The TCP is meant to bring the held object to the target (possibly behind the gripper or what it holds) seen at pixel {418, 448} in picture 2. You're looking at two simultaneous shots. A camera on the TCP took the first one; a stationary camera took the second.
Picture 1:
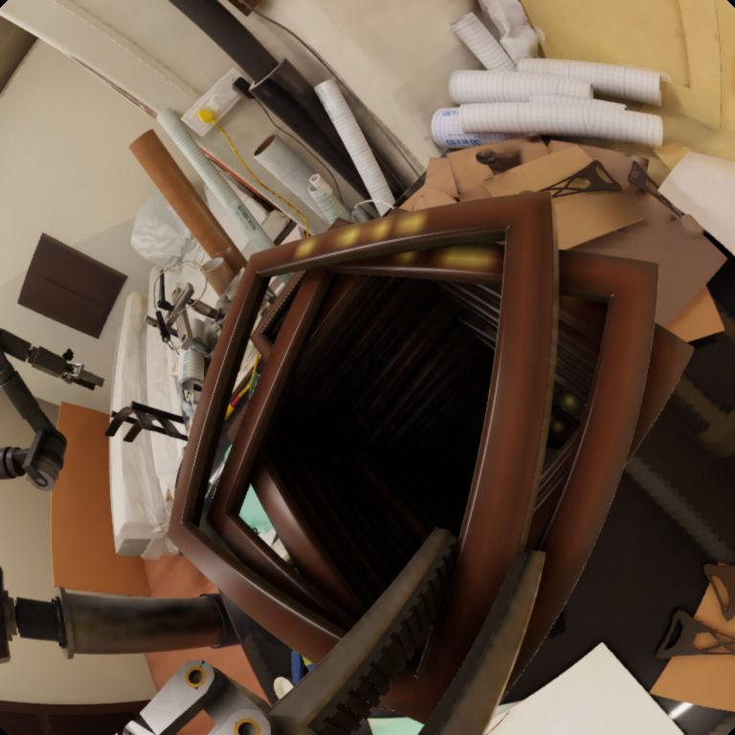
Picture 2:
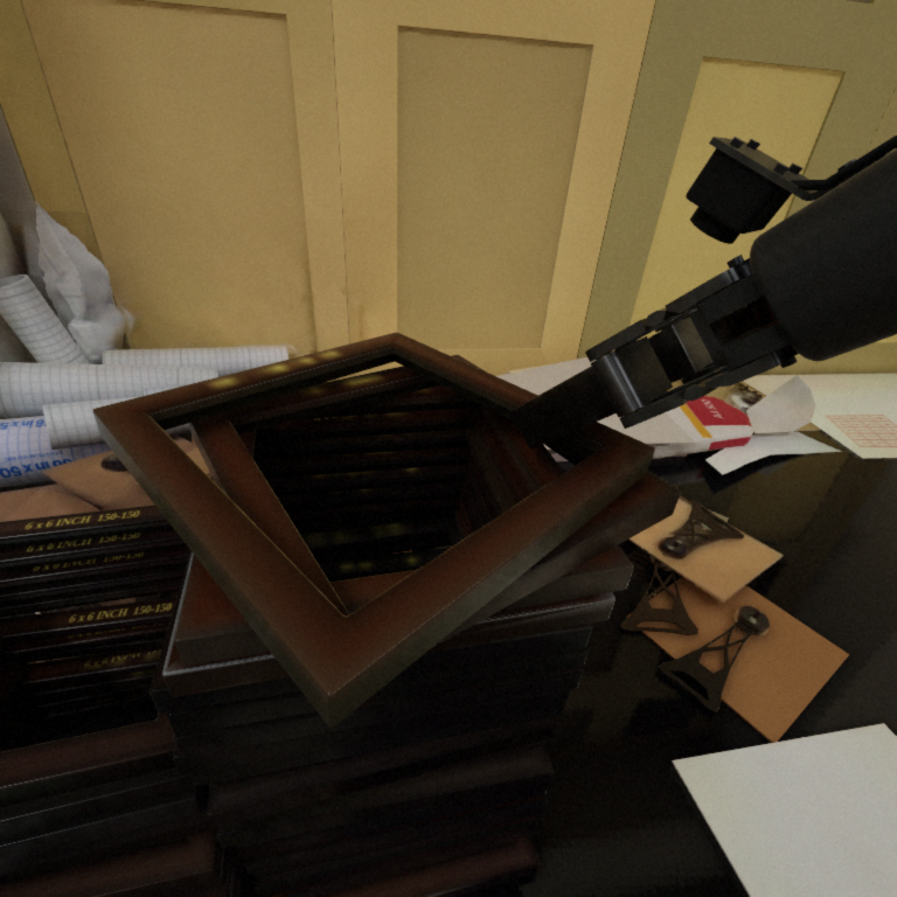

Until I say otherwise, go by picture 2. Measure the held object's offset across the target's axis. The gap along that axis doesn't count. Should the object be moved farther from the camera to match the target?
Yes

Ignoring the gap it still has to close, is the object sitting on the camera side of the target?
Yes

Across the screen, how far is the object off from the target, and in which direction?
18.7 mm to the left

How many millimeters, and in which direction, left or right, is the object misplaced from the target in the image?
18.7 mm, left

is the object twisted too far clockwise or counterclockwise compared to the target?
counterclockwise

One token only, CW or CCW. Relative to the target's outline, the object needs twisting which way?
CW

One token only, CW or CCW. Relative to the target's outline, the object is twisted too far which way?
CCW
